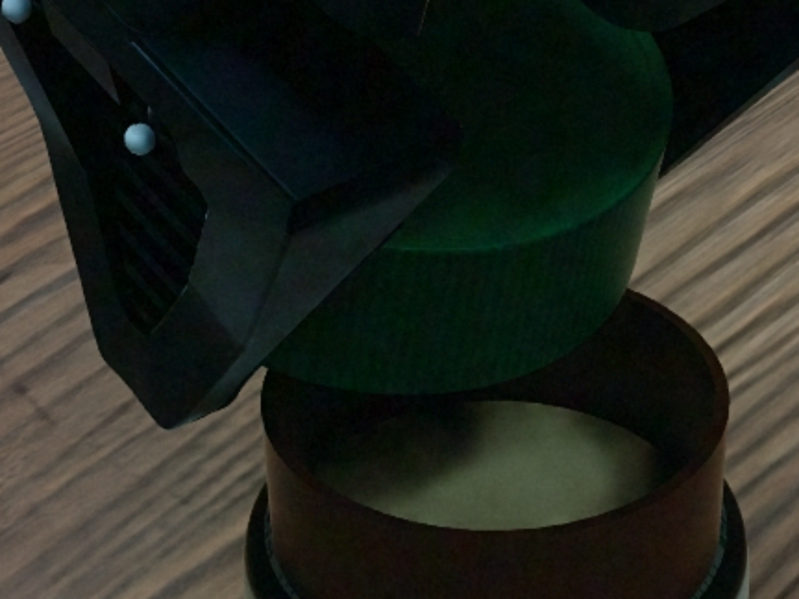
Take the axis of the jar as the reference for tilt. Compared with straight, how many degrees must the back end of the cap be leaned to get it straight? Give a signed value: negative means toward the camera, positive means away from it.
+11°
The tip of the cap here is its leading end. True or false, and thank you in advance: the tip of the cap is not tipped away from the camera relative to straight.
False
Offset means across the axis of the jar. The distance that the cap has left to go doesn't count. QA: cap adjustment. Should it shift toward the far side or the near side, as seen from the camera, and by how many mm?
Near side, 17.2 mm
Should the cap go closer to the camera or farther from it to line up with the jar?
Closer
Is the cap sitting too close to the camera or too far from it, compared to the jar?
Too far
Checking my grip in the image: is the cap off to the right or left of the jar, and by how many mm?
Left, 14.3 mm
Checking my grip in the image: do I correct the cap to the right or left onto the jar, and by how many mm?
Right, 14.3 mm
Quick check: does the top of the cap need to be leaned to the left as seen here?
Yes.
